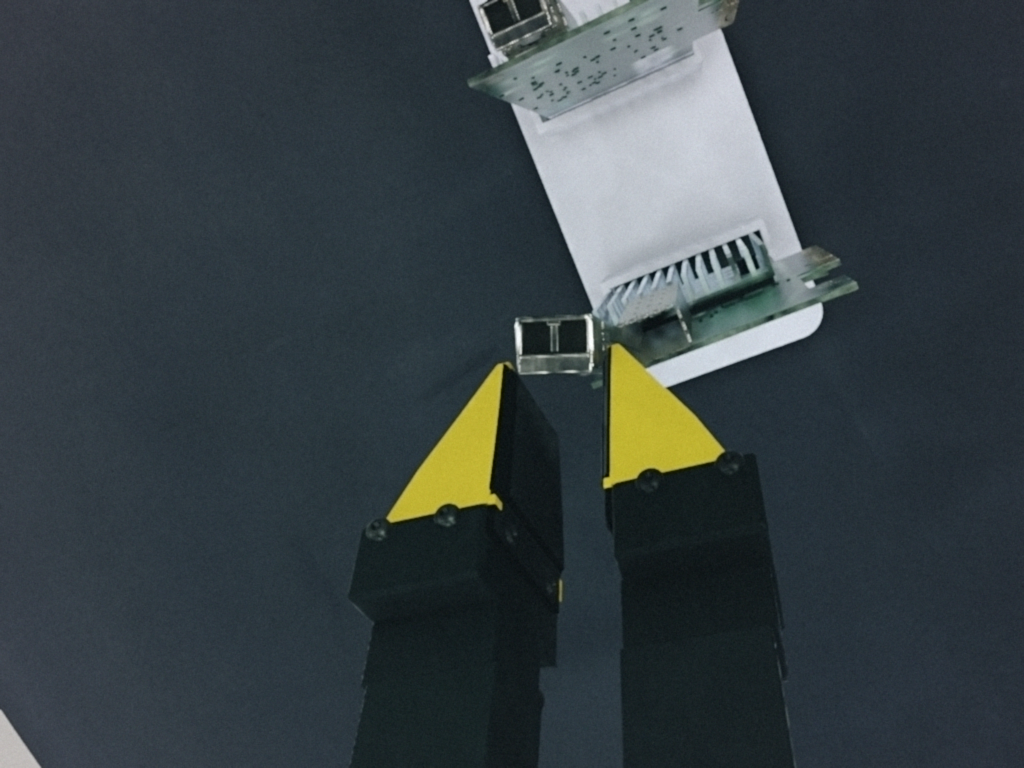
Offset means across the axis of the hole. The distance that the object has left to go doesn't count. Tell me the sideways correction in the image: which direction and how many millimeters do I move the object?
Right, 8.9 mm

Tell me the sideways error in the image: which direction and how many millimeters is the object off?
Left, 8.9 mm

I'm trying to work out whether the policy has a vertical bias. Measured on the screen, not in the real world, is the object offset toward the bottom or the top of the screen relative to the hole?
Bottom

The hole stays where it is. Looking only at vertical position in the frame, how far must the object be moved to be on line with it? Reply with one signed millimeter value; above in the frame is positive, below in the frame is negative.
+4.2 mm

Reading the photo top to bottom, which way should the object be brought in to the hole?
Toward the top

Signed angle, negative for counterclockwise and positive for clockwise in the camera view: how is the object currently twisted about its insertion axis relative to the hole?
19°

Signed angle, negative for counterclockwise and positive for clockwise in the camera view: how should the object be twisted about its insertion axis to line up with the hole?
-19°

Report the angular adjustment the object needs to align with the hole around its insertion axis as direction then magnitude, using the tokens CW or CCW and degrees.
CCW 19

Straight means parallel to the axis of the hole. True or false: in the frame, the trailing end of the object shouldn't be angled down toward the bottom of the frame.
False

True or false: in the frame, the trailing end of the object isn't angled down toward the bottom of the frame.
True

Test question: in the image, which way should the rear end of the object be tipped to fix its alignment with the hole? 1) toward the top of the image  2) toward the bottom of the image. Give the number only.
2

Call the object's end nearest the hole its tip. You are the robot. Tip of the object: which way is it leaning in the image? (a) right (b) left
a

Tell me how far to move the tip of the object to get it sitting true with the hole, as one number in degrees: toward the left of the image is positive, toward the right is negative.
6°

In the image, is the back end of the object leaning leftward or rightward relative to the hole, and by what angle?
Leftward, 6°

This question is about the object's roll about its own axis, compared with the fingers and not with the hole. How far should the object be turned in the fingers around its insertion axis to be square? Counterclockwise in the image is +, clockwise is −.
11°

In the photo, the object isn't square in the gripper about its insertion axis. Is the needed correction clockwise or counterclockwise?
Counterclockwise

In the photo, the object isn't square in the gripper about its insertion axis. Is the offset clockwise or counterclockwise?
Clockwise
